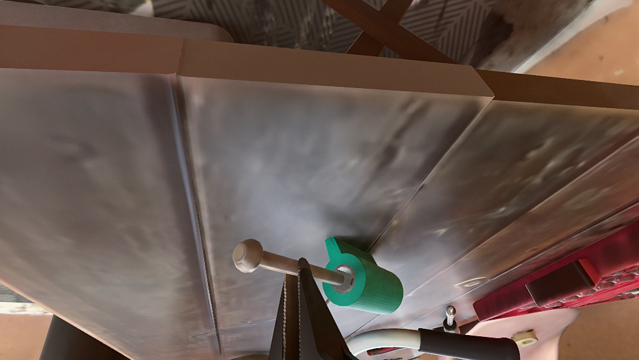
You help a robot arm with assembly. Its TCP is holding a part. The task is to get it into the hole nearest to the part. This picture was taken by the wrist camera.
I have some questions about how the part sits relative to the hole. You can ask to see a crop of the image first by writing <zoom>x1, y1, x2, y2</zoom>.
<zoom>280, 230, 380, 330</zoom>
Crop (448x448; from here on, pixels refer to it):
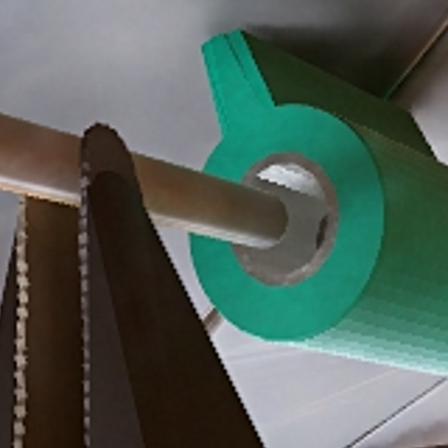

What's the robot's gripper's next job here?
It's lined up and straight, so slide it straight in.

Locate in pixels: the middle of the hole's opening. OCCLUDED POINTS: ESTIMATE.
(281, 218)

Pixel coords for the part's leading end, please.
(267, 220)

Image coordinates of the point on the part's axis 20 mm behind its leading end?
(139, 187)

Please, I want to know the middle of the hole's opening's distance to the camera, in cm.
13.3 cm

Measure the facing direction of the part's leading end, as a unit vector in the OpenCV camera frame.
[0.56, 0.37, 0.74]

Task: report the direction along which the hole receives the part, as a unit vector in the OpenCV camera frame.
[0.57, 0.40, 0.72]

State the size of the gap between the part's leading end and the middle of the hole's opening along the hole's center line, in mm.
2.3 mm

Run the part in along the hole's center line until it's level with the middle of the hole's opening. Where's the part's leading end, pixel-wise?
(280, 224)
